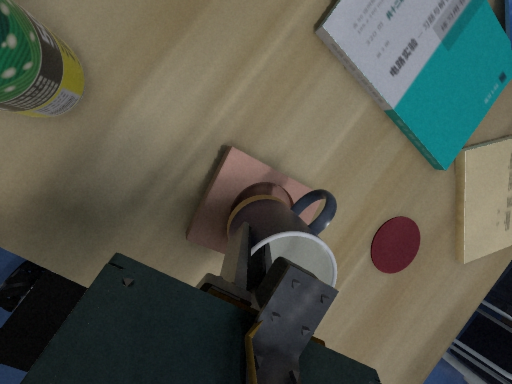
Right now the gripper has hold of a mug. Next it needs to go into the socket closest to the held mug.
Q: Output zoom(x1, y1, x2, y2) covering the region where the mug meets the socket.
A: zoom(180, 140, 320, 280)
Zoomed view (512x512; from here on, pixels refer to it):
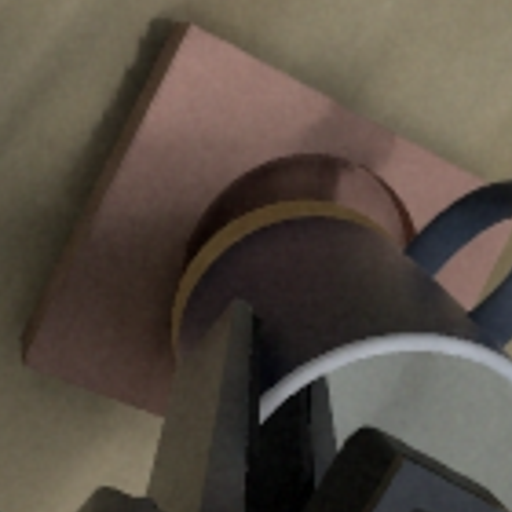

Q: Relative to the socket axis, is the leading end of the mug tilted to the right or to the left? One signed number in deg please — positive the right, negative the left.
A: 6

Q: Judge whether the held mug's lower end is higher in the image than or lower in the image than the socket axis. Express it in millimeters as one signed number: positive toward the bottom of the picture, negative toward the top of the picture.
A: 11.5

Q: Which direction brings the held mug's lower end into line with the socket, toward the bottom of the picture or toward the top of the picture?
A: Up

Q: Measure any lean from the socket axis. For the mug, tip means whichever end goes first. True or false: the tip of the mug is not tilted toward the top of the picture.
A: False

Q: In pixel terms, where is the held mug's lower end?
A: [298, 321]

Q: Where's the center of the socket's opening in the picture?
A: [305, 277]

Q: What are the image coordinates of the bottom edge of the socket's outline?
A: [304, 396]

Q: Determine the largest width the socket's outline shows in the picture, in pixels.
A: 252 px

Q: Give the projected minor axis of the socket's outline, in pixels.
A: 229 px

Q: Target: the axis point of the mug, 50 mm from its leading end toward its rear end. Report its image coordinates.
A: [336, 397]

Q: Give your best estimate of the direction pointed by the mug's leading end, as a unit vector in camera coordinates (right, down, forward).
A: [-0.17, -0.25, 0.95]

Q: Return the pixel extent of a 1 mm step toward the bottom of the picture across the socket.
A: 3.1

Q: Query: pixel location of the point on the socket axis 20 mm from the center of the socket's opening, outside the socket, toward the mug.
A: [326, 296]

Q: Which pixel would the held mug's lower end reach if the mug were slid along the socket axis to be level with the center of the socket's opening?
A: [291, 314]
